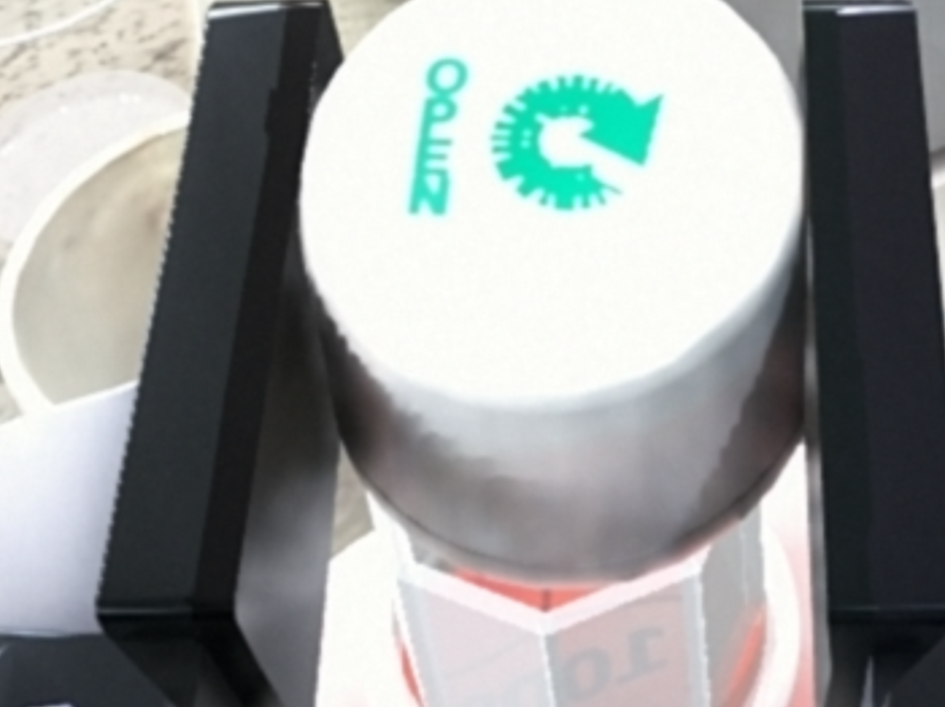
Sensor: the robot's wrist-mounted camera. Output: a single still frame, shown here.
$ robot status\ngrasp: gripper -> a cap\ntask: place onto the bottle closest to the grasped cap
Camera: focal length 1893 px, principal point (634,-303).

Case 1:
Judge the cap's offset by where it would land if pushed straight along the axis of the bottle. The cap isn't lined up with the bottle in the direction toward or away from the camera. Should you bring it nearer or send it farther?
Nearer
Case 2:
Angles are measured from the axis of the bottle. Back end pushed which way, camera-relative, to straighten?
Away from the camera.
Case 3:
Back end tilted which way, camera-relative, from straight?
Toward the camera.
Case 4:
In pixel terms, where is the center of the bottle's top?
(556,441)
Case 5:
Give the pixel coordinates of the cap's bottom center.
(575,337)
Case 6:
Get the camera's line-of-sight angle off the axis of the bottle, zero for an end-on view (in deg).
35
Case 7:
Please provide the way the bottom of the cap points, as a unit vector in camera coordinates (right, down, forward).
[0.03, 0.69, 0.72]
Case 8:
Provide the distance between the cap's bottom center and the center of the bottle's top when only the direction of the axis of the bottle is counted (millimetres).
8.3
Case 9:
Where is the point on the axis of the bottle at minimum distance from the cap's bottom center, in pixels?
(546,365)
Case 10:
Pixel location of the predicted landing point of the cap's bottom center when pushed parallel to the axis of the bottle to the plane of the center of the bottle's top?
(585,414)
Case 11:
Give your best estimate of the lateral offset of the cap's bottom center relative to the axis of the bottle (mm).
2.8
